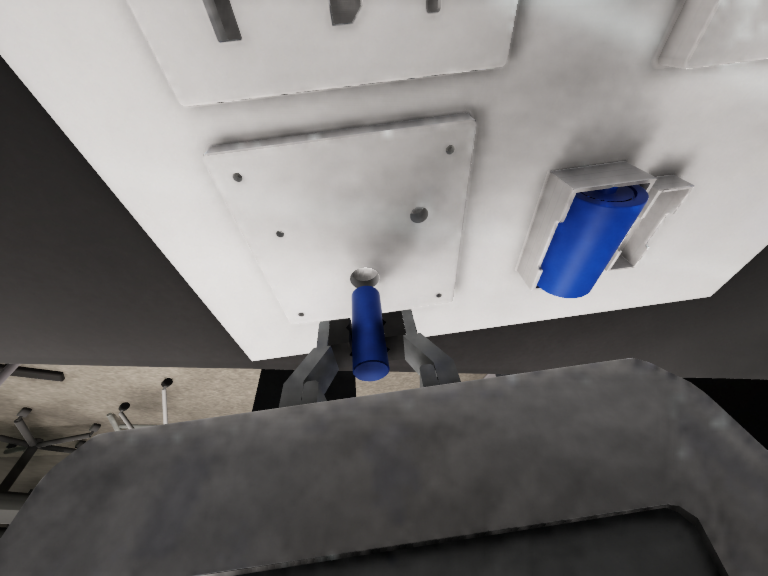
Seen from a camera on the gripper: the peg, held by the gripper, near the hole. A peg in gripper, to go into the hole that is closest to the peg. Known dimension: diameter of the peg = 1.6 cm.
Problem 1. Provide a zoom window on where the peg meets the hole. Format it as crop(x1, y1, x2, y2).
crop(260, 240, 450, 430)
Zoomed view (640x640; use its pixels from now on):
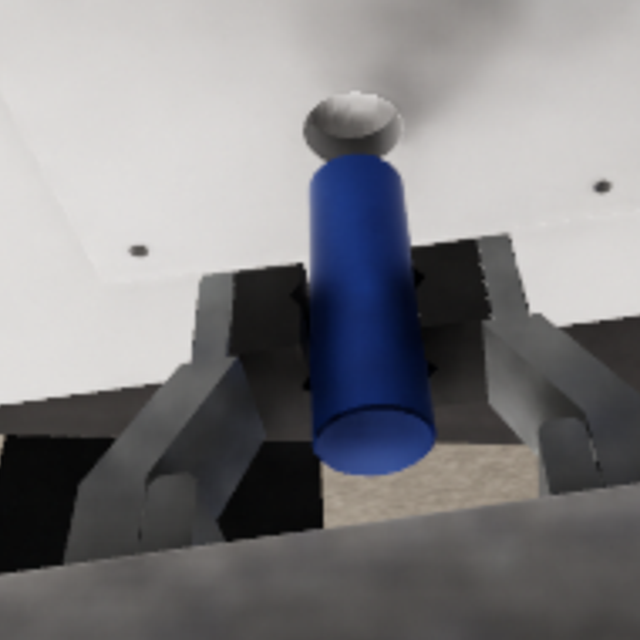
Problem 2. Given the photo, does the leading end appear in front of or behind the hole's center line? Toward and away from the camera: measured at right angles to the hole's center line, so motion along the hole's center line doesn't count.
behind
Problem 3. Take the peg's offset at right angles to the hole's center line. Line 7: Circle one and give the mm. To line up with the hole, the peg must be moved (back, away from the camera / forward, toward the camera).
Forward, toward the camera, 2 mm
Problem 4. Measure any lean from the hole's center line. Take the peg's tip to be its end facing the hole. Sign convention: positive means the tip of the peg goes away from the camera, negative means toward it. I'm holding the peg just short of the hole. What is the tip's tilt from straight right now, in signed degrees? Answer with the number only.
4
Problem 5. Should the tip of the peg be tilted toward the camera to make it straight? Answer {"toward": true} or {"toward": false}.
{"toward": true}
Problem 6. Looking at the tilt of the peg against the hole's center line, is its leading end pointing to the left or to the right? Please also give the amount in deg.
0°
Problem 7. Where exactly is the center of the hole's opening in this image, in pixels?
(353, 130)
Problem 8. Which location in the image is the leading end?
(355, 188)
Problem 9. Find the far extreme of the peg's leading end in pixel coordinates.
(358, 222)
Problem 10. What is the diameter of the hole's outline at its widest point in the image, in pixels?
98 px
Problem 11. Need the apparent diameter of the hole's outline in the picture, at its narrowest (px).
72 px
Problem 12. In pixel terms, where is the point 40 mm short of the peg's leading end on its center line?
(370, 386)
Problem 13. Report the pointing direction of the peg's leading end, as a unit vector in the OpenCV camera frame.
[-0.10, -0.65, 0.75]
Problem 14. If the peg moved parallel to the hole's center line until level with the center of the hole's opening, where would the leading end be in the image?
(351, 139)
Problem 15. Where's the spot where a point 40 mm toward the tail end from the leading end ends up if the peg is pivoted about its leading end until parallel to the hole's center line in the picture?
(373, 397)
